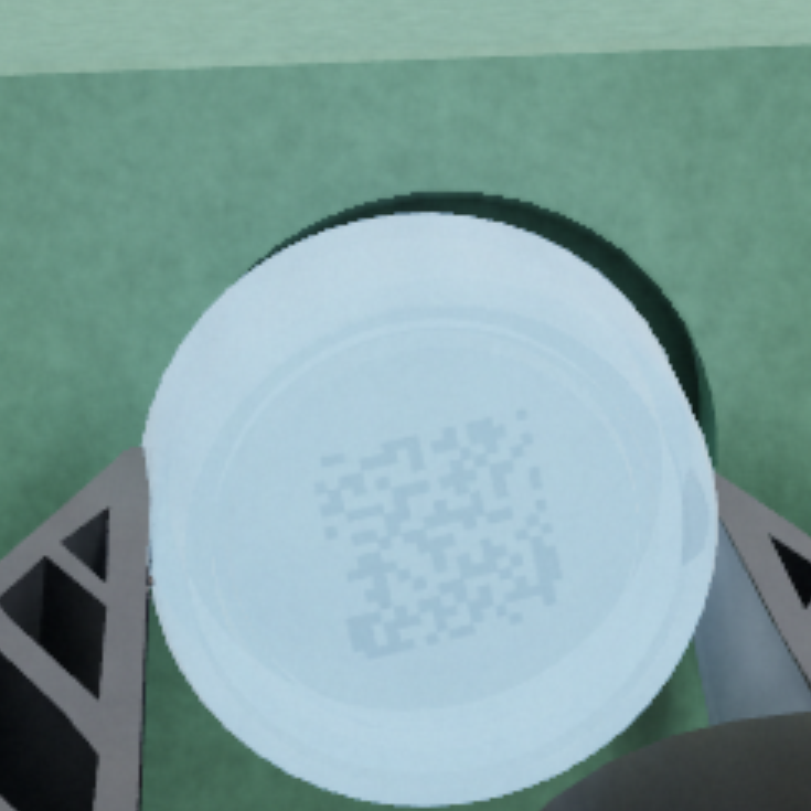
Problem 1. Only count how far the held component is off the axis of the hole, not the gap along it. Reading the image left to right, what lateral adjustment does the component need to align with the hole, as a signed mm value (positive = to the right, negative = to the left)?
+1.7 mm
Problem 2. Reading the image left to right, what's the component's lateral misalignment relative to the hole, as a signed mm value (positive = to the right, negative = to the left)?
-1.7 mm
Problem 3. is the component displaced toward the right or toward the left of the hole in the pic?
toward the left
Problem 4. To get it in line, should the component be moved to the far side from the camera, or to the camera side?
To the far side from the camera, 0.6 mm.
